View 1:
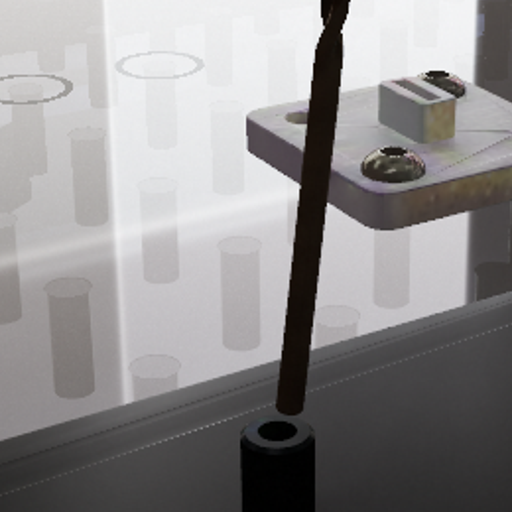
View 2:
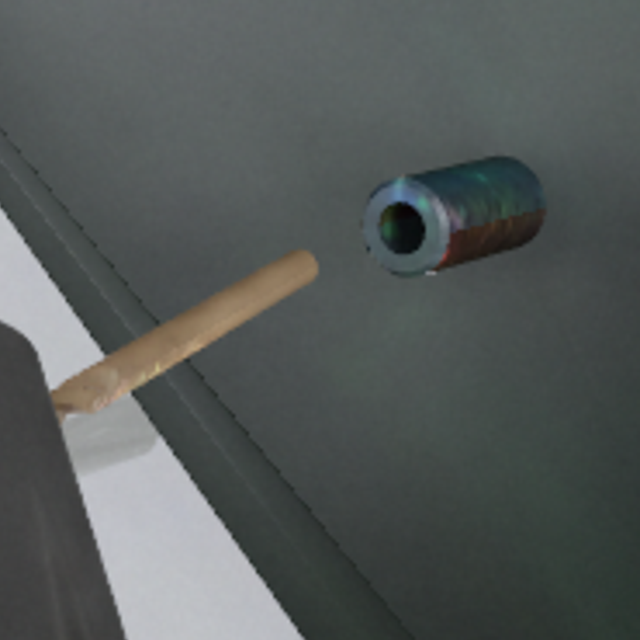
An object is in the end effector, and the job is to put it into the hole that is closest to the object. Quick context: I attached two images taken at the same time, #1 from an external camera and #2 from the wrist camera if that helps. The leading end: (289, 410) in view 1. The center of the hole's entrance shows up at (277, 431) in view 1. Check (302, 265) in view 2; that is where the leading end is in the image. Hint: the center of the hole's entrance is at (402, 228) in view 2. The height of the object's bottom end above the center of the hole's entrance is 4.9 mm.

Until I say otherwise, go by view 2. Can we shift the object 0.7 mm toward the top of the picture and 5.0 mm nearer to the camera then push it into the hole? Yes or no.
No. Swing the object's tail end 7 degrees toward the top of the picture and 6 degrees further from the camera, pivoting on its leading end. Then make that move, and slide it straight in.
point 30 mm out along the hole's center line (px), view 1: (273, 102)
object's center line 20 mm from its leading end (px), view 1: (315, 178)
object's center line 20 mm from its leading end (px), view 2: (168, 345)
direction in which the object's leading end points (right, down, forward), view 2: [0.47, -0.09, 0.88]
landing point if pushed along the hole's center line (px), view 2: (340, 255)
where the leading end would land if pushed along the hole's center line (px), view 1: (289, 461)
